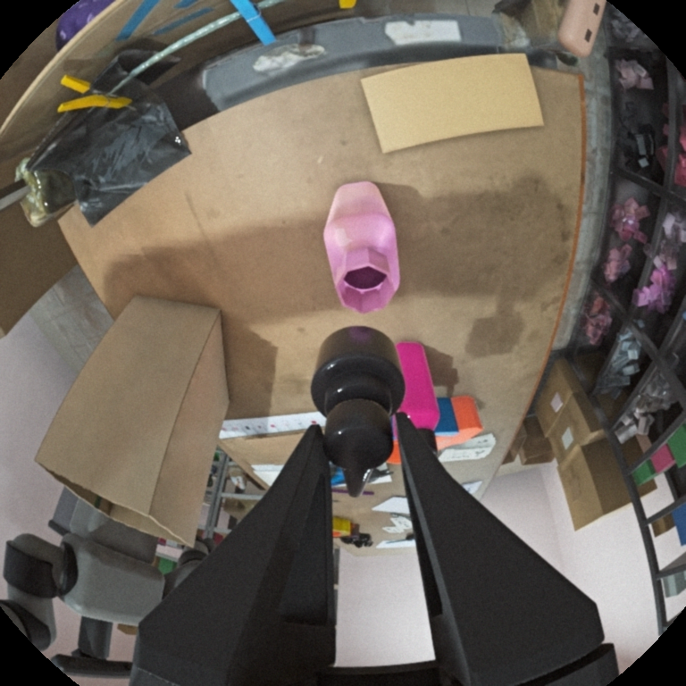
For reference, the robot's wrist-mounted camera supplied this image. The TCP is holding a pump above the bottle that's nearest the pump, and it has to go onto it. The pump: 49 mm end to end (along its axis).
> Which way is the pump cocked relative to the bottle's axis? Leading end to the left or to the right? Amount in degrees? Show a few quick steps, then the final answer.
Leading end at (357, 363)
30 mm back along its center line: (358, 409)
If it were straight, that would be at (358, 423)
The difference has a component of 0.5 px to the right
At about 2.86 px/mm, that's 0.5 / 2.86 = 0.2 mm
Its back end leans asin(0.2 / 30) = 0° that way
Answer: 0°

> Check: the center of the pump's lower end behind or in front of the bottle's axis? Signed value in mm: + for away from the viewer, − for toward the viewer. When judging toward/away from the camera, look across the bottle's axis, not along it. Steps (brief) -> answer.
Leading end at (357, 363), bottle at (365, 289)
Gap along the axis ≈ 37.0 mm
Pushed straight on, it lands at (357, 311)
Its miss has a component of 21.4 px away from the viewer
Scale that way ≈ 1.64 px/mm
Offset = 21.4 / 1.64 = 13.0 mm
Answer: 13.0

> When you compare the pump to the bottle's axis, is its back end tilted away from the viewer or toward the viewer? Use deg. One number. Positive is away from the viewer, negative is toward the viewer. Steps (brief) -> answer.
If it were straight, the pump would be seen about 46° from end-on
It's seen about 32° from end-on
Its back end leans 46 - 32 = 14° toward the viewer, so its leading end points away from the viewer
Answer: -14
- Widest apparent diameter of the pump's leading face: 83 px
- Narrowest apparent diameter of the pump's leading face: 70 px
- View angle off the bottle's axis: 32°
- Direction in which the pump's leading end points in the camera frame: [0.04, -0.47, 0.88]
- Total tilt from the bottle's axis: 14°
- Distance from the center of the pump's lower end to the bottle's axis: 13.9 mm
